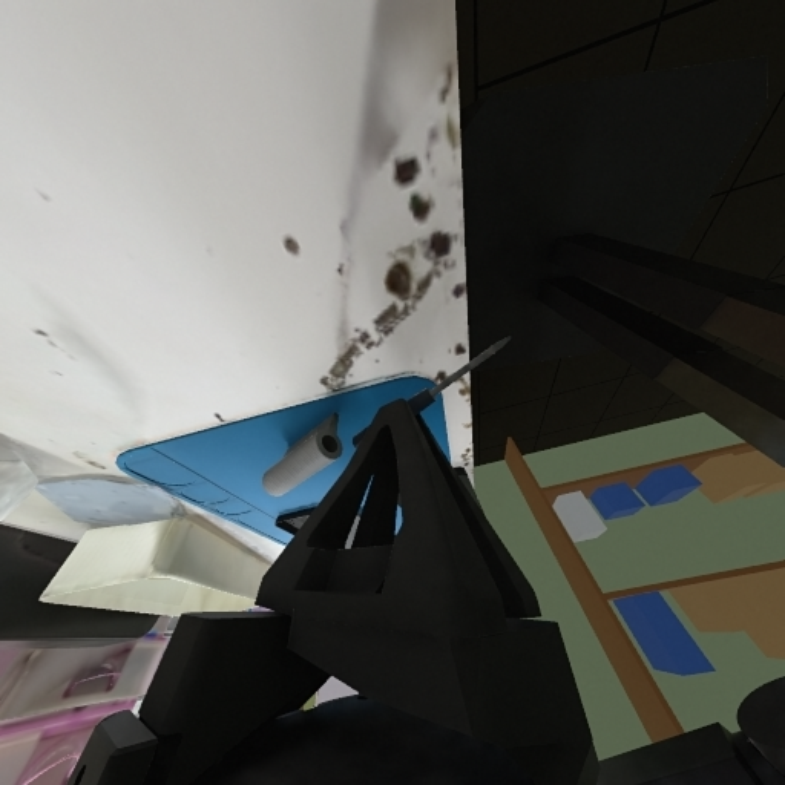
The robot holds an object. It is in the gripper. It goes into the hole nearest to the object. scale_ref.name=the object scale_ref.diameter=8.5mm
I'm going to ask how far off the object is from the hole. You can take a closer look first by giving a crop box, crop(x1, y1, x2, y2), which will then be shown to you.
crop(220, 370, 380, 530)
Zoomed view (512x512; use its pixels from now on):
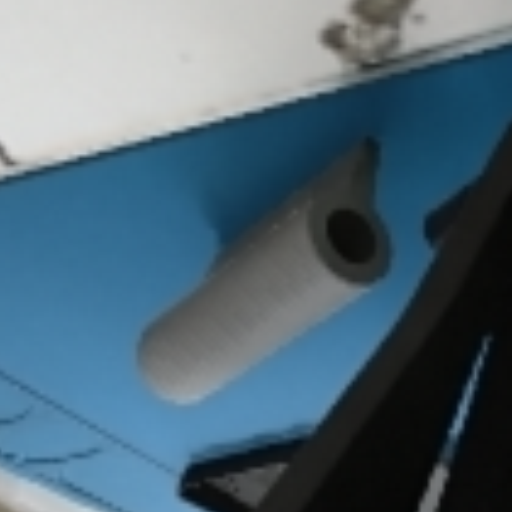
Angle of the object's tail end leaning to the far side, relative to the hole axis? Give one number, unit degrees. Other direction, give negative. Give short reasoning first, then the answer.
If it were straight, the object would be seen about 54° from end-on
It's seen about 58° from end-on
Its tail end leans 58 - 54 = 4° to the far side, so its leading end points to the near side
Final answer: 4
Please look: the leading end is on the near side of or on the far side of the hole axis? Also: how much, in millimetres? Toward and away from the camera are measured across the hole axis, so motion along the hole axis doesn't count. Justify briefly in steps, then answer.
Leading end at (437, 237), hole at (352, 235)
Gap along the axis ≈ 8.3 mm
Pushed straight in, it lands at (403, 260)
Its miss has a component of 29.0 px to the far side
Scale that way ≈ 4.2 px/mm
Offset = 29.0 / 4.2 = 6.9 mm
Final answer: far side, 6.9 mm
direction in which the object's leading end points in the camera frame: [-0.77, 0.55, 0.31]
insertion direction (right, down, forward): [-0.75, 0.54, 0.38]
